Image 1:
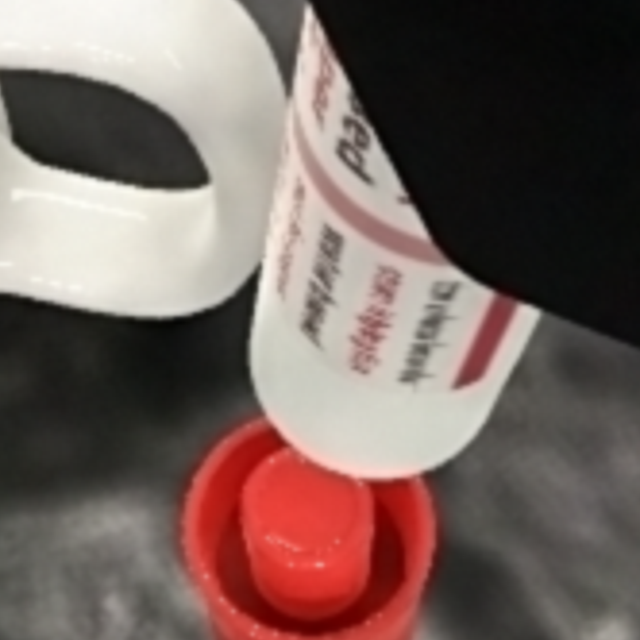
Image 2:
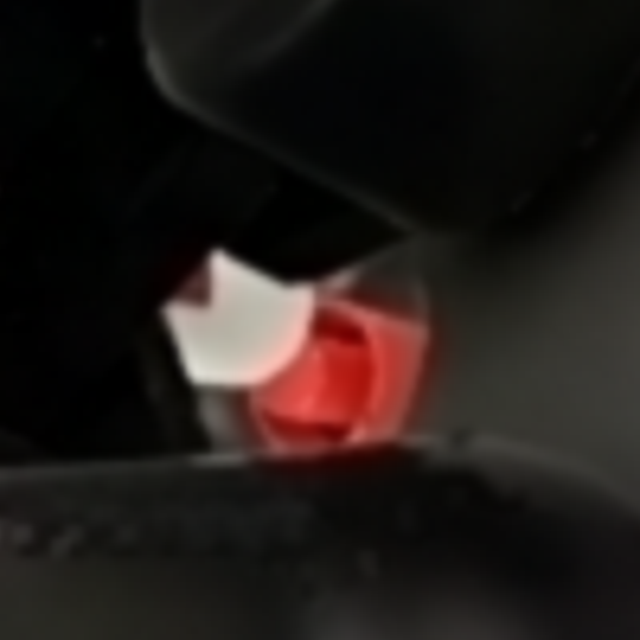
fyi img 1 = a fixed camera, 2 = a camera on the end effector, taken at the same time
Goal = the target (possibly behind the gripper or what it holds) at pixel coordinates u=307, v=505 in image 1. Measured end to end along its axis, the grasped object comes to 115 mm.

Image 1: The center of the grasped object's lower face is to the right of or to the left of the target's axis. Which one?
Right
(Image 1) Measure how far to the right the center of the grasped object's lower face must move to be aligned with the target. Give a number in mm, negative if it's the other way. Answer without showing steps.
-4.8
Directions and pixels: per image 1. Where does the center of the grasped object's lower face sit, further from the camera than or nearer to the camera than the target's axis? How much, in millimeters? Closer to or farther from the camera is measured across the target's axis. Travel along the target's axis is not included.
5.5 mm further
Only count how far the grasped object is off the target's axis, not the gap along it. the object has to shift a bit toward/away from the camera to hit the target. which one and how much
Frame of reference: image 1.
toward, 5.5 mm
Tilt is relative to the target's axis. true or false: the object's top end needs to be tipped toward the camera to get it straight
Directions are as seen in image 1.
false
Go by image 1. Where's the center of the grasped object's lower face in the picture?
(373, 361)
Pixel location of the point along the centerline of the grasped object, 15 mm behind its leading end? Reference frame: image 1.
(399, 283)
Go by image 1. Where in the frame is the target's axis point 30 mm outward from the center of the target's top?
(297, 350)
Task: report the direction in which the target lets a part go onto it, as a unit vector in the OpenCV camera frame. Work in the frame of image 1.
[0.09, 0.48, 0.87]
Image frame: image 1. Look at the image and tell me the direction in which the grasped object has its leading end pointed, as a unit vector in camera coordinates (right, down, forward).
[-0.01, 0.43, 0.90]
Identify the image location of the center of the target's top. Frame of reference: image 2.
(288, 374)
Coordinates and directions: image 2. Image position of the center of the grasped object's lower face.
(246, 305)
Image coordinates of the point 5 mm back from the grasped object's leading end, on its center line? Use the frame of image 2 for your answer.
(219, 301)
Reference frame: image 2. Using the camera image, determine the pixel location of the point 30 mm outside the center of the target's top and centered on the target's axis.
(103, 339)
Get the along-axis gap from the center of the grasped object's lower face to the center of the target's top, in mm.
14.1
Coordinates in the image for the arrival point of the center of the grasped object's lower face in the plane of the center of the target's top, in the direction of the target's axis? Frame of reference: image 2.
(326, 323)
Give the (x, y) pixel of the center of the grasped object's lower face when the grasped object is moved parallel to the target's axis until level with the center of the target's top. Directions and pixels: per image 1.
(371, 432)
